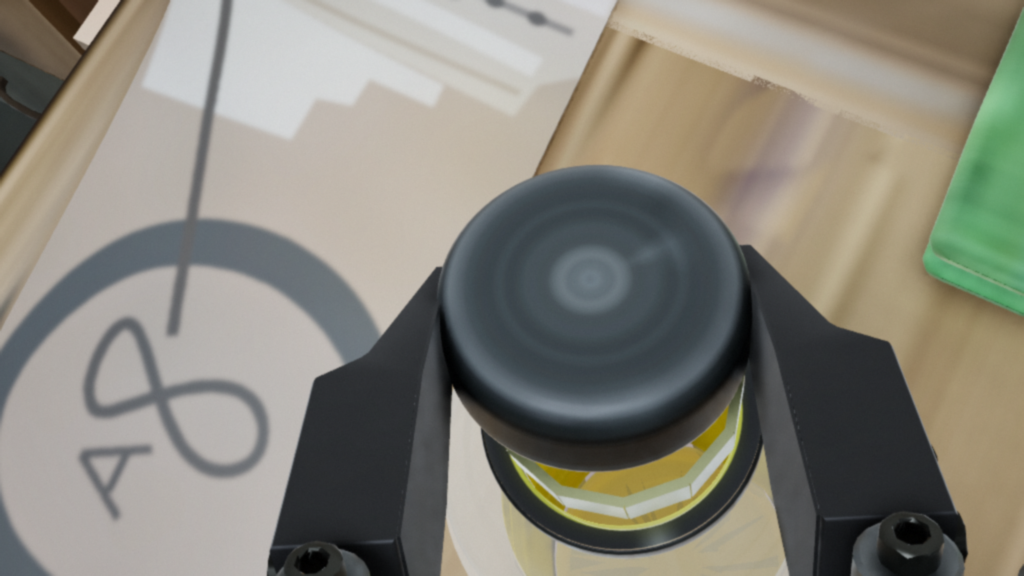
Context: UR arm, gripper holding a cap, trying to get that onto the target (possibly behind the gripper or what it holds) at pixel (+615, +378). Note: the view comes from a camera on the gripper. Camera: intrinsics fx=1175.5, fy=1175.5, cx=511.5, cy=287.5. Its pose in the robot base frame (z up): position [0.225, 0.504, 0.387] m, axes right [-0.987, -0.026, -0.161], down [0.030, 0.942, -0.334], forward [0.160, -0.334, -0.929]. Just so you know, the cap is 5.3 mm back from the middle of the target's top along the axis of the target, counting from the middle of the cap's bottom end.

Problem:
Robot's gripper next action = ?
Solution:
Swing the cap's tail end 6 degrees left and 11 degrees to the near side, pivoting on its lower end. Move the cap 0.7 mm right and 5.5 mm to the near side. Then push it straight on.

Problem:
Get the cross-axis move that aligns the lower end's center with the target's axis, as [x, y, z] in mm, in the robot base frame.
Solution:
[-2.2, 5.1, 0.0]

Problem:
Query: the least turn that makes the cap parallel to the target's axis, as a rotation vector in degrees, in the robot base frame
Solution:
[-12, 3, 0]

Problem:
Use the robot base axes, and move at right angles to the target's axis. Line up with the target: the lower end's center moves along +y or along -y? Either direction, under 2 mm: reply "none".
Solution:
+y
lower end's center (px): [595, 331]
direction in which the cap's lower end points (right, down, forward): [0.11, 0.52, 0.85]
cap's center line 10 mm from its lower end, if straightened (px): [587, 308]
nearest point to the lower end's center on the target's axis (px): [611, 367]
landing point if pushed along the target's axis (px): [599, 343]
